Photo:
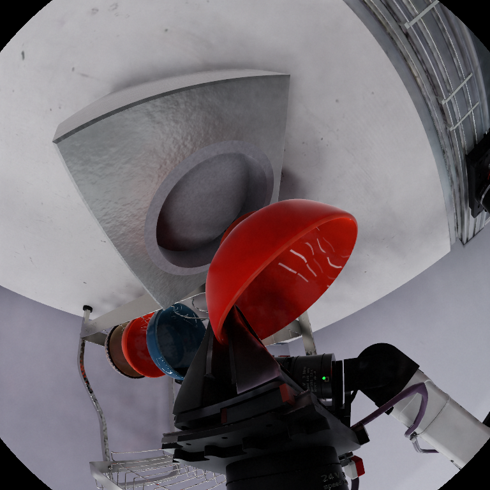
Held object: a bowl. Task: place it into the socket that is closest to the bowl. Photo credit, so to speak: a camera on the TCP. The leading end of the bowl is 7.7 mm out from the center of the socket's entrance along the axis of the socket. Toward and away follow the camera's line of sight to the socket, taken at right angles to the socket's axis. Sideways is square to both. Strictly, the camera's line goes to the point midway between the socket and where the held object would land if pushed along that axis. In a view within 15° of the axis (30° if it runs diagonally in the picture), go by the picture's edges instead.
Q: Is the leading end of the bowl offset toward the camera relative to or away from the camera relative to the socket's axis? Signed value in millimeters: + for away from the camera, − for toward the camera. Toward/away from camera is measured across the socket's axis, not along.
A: 33.7
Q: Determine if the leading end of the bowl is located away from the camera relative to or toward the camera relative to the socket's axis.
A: away
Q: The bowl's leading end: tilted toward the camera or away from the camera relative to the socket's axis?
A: away
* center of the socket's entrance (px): (218, 216)
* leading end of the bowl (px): (247, 238)
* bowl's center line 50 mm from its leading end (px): (290, 283)
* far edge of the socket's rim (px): (243, 238)
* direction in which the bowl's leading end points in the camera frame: [-0.54, -0.60, 0.59]
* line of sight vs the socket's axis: 51 degrees
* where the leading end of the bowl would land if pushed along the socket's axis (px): (241, 232)
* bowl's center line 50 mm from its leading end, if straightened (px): (296, 281)
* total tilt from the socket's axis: 9 degrees
